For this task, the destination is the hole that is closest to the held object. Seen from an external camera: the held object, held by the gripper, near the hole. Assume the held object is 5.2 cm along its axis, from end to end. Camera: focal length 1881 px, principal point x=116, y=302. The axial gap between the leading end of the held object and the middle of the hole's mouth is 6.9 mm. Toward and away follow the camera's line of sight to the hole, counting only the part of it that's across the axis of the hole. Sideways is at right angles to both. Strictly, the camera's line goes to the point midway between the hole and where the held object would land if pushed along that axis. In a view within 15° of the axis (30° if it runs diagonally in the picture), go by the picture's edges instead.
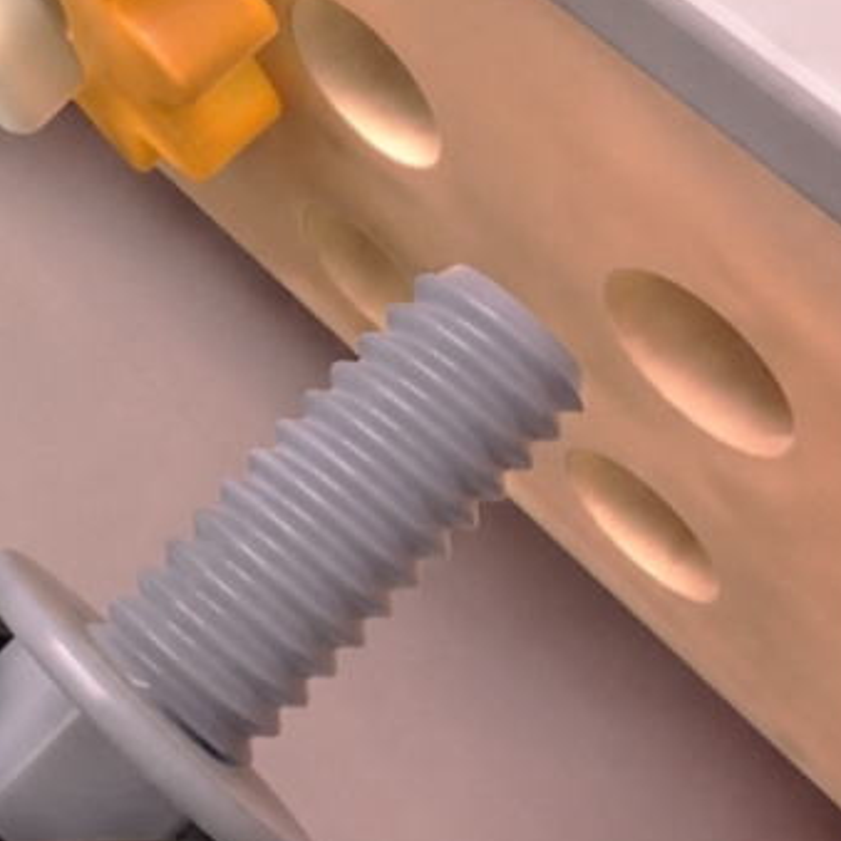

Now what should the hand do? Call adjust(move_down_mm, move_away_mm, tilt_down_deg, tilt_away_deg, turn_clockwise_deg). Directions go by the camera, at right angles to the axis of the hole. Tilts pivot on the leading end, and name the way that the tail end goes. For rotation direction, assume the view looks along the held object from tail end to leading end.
adjust(10.2, -2.4, -5, -11, 0)

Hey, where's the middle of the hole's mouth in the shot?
x=696, y=362

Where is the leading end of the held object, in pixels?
x=523, y=326

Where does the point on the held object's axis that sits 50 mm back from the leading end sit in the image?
x=56, y=815

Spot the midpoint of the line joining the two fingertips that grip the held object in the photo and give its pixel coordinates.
x=103, y=805

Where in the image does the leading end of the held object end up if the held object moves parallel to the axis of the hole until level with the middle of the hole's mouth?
x=588, y=269
